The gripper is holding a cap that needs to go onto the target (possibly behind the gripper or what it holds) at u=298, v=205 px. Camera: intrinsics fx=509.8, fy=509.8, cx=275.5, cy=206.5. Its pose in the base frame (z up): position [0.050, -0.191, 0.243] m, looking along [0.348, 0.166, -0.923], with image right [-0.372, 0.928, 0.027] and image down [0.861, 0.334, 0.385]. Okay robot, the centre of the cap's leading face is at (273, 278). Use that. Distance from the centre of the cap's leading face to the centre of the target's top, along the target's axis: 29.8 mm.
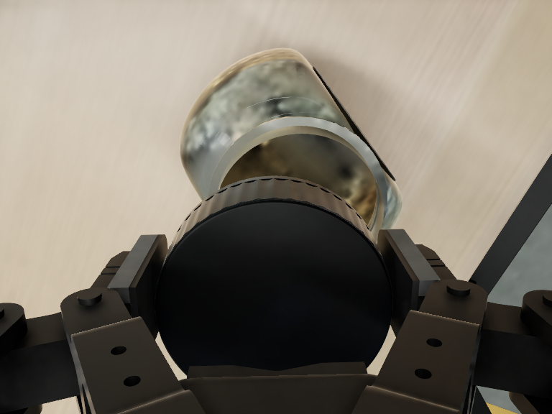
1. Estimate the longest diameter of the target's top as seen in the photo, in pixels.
180

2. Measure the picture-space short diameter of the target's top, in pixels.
165

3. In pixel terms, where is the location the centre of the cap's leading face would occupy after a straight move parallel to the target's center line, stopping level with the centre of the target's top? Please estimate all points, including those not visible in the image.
(271, 234)

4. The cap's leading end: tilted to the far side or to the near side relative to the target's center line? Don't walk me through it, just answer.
far side

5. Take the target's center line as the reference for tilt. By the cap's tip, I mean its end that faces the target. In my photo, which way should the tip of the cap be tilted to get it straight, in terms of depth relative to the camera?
Toward the camera

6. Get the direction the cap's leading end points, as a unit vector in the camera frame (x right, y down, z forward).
[-0.02, -0.32, 0.95]

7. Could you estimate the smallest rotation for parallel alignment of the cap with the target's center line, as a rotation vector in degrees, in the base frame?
[-2, 3, 0]

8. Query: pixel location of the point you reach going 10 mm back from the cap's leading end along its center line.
(274, 294)

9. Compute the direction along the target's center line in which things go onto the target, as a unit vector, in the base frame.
[0.00, 0.00, -1.00]

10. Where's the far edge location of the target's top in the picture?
(305, 283)

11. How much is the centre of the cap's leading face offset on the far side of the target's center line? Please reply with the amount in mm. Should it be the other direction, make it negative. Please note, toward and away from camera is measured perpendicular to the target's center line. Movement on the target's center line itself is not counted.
10.1

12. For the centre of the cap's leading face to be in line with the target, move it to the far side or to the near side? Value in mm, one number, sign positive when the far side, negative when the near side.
-10.1

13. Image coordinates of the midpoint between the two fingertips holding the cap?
(273, 262)

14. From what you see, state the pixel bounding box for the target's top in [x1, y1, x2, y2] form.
[207, 116, 387, 283]

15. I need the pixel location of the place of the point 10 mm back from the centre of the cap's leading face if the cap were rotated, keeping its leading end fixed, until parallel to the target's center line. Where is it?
(274, 296)

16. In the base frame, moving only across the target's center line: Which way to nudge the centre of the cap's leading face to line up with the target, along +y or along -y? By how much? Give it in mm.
4.4 mm +y

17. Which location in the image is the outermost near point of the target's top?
(289, 116)
